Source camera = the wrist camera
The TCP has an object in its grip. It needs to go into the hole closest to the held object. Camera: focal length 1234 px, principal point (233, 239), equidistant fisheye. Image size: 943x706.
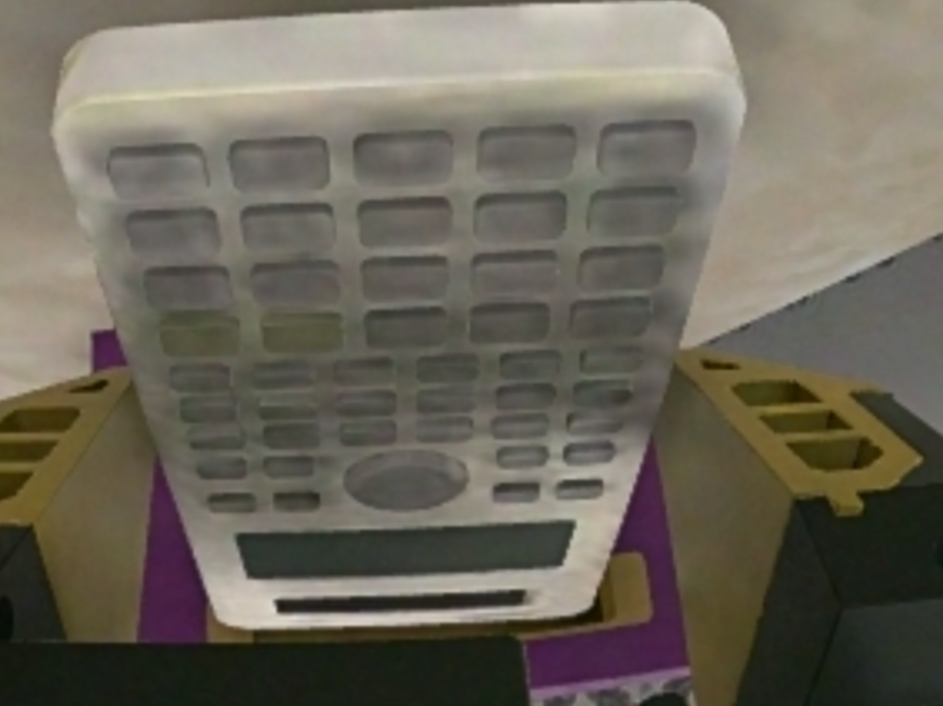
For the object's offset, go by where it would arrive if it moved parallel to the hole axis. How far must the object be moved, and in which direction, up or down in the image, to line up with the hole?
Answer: 3.0 mm down
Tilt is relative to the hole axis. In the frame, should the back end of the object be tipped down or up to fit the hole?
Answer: down
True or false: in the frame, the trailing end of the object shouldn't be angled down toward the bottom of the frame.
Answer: False
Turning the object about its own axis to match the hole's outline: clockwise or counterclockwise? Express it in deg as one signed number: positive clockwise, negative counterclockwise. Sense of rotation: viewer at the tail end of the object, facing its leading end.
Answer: -4
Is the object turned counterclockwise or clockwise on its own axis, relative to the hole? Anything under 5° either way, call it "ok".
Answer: ok
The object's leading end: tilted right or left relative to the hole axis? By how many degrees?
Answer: left, 1°
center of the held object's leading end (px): (403, 600)
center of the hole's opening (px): (429, 614)
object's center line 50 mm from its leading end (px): (404, 503)
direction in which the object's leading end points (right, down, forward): [0.12, 0.60, 0.79]
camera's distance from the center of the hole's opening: 26.8 cm
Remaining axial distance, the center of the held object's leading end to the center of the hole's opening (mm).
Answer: Hard to tell from nearly end-on: about 0 to 19 mm. A side view would settle it.
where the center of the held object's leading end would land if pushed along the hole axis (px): (404, 602)
